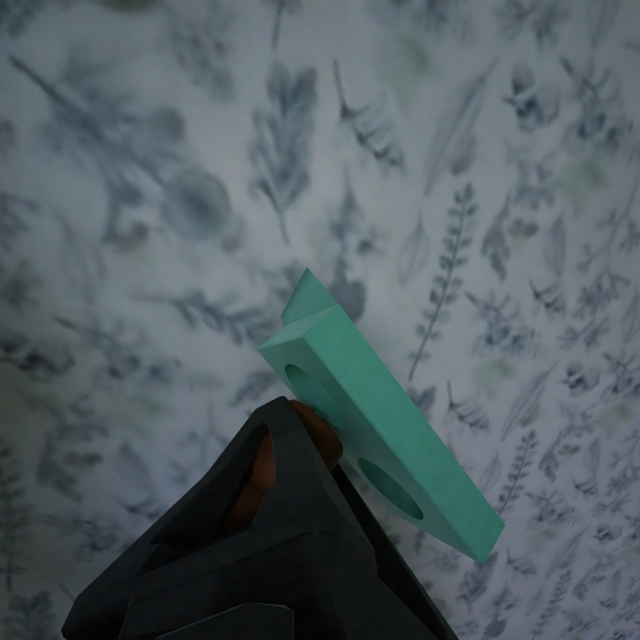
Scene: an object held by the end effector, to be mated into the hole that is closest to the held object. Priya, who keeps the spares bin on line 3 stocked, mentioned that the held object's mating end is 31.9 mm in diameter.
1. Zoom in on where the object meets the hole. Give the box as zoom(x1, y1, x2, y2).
zoom(130, 280, 440, 590)
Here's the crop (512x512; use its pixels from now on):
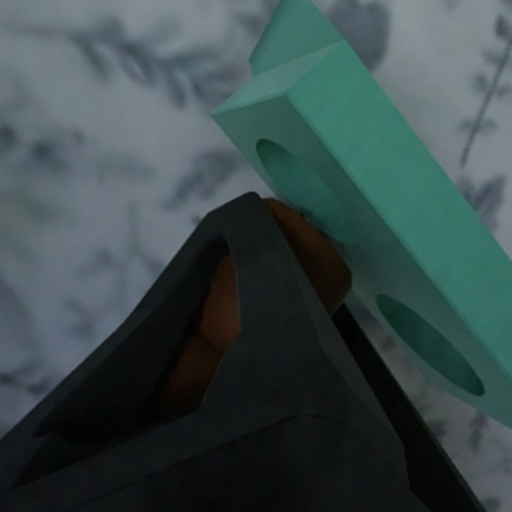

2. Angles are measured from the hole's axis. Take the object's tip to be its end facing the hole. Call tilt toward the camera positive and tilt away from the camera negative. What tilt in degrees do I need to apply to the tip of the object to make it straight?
-2°

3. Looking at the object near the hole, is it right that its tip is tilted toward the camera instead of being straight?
Yes

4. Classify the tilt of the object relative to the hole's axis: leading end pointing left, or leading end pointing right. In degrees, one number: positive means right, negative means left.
-1

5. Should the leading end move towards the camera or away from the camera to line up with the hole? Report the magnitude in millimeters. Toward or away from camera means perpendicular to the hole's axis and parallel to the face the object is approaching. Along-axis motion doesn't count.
12.6 mm towards

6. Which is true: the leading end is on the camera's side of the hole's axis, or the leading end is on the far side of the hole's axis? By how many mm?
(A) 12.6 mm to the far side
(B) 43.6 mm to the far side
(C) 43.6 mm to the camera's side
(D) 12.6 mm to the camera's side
A
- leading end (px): (309, 238)
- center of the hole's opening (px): (304, 192)
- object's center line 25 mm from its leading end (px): (236, 318)
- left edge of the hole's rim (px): (256, 142)
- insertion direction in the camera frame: [0.68, -0.60, 0.41]
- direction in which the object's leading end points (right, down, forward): [0.67, -0.64, 0.38]
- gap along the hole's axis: 3.8 mm
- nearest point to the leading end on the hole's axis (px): (293, 203)
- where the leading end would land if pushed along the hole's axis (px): (319, 227)
